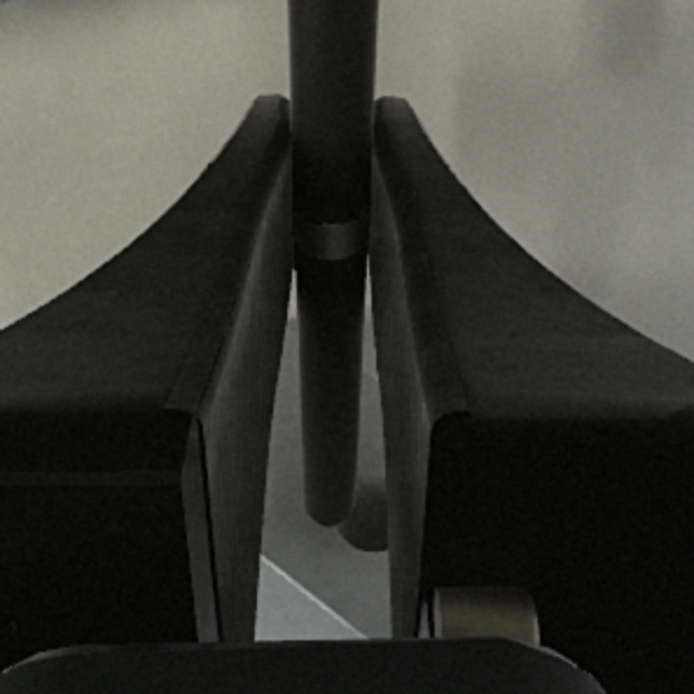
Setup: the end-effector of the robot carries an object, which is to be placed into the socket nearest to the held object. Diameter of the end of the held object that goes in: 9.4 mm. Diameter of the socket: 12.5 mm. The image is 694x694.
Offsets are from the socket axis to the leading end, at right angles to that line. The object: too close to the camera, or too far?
Too close
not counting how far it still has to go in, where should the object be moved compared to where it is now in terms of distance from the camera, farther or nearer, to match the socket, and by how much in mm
farther, 1.8 mm
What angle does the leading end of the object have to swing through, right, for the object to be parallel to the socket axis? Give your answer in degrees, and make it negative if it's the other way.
0
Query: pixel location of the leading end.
(329,515)
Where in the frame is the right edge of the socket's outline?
(412,513)
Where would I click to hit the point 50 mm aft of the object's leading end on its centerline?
(331,266)
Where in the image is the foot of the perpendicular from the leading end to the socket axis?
(373,504)
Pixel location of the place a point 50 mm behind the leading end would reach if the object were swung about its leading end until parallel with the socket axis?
(330,267)
